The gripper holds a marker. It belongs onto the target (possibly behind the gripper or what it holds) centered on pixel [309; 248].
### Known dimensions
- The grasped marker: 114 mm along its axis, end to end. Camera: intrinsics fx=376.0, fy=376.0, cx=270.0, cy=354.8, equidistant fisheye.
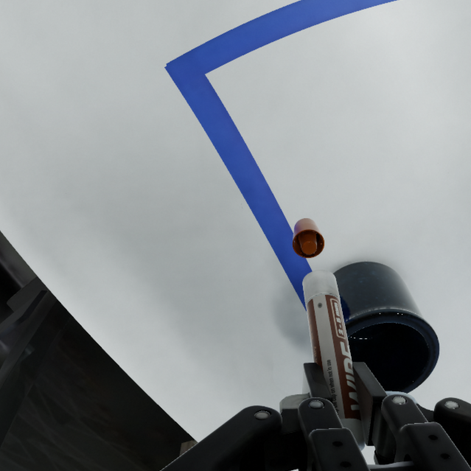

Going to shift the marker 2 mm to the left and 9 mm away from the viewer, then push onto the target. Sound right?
No. That move goes the wrong way. Swing the marker's tail end 16° toward the viewer, pivoting on its leading end. Shift the marker 2 mm to the left and 9 mm toward the viewer. Then slide it straight on.

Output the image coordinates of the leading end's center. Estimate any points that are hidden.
(319, 281)

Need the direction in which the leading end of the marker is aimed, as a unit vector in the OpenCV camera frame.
[-0.05, -0.85, 0.53]

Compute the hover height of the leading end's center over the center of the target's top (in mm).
22

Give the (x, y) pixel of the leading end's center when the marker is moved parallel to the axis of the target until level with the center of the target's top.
(315, 261)

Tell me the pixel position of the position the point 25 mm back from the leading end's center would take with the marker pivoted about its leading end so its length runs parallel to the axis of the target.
(323, 308)

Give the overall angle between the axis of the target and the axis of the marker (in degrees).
16
